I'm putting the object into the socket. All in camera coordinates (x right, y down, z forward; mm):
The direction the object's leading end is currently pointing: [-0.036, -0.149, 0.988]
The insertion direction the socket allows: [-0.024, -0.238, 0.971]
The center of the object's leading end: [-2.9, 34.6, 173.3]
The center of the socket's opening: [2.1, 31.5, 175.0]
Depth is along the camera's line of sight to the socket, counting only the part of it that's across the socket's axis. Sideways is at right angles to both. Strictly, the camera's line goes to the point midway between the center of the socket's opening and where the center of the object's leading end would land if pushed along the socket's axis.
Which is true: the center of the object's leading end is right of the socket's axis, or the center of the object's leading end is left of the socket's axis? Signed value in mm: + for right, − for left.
-5.2

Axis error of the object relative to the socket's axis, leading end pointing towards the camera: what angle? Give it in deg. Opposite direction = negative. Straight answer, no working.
-5

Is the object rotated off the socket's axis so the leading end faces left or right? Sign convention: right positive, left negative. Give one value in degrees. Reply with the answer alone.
-1

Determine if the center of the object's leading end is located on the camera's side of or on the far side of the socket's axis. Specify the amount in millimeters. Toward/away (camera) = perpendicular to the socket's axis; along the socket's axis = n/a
2.3 mm to the far side
